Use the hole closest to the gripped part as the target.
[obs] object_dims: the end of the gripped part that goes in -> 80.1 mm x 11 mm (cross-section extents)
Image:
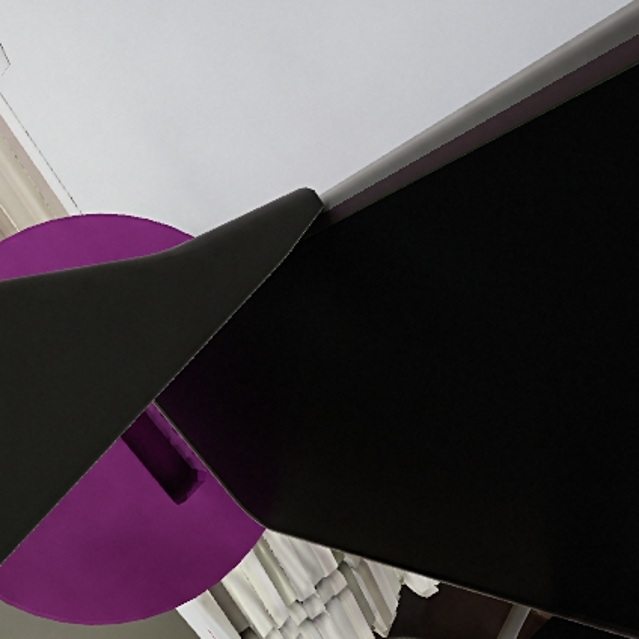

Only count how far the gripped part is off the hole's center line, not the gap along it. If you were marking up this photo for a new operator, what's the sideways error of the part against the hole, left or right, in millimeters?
Right, 14 mm
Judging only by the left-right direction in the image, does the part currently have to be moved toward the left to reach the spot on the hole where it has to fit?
Yes
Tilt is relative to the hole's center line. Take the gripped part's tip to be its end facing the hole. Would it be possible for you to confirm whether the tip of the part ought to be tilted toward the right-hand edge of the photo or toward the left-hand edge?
It ought to be tilted toward the right-hand edge.
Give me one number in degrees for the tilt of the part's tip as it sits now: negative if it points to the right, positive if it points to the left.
+5°
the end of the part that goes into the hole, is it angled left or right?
left
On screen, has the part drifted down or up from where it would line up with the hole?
Down
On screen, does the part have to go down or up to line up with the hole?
Up
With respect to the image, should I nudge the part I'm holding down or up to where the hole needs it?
up
